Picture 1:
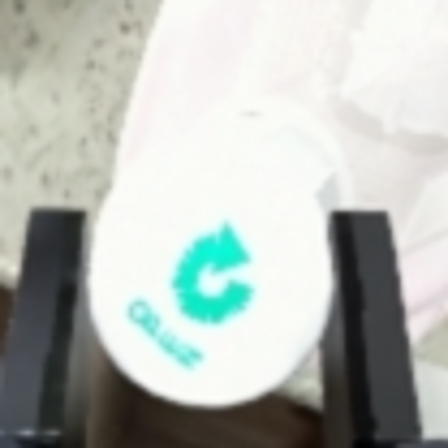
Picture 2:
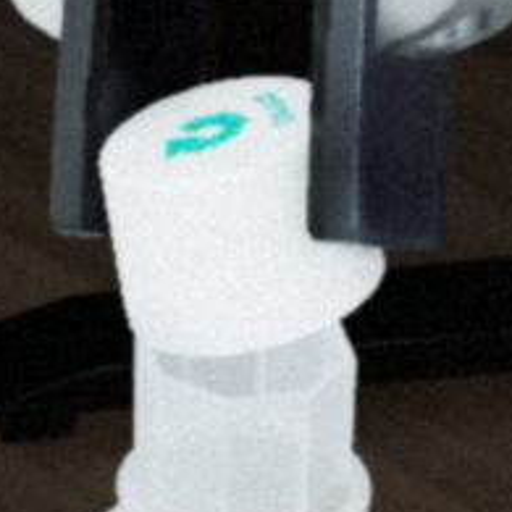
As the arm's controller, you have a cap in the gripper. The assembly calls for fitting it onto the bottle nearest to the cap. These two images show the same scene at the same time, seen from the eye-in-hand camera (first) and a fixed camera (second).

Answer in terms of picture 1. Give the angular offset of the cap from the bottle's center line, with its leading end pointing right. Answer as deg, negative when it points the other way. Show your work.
Leading end at [211, 249]
20 mm back along its center line: [213, 285]
If it were straight, that would be at [167, 290]
The difference has a component of 44.3 px right
At about 7.74 px/mm, that's 44.3 / 7.74 = 5.7 mm
Its tail end leans asin(5.7 / 20) = 17° that way, so its leading end points left
=> -17
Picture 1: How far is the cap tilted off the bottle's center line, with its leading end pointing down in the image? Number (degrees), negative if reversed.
+2
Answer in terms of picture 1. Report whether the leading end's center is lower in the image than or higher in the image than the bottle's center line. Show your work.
Leading end at [211, 249], bottle at [224, 222]
Gap along the axis ≈ 6.3 mm
Pushed straight on, it lands at [223, 239]
Its miss has a component of 17.2 px down in the image
Scale that way ≈ 6.58 px/mm
Offset = 17.2 / 6.58 = 2.6 mm
=> Lower
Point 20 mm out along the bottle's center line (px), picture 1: [183, 256]
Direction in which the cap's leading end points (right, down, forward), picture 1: [-0.01, -0.24, 0.97]
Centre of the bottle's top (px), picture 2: [245, 345]
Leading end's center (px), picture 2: [258, 293]
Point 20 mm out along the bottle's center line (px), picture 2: [249, 208]
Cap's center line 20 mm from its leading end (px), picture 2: [219, 151]
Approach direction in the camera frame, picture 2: [-0.08, 0.81, 0.59]
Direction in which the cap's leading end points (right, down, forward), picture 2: [0.20, 0.84, 0.50]
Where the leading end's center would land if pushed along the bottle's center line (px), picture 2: [256, 336]
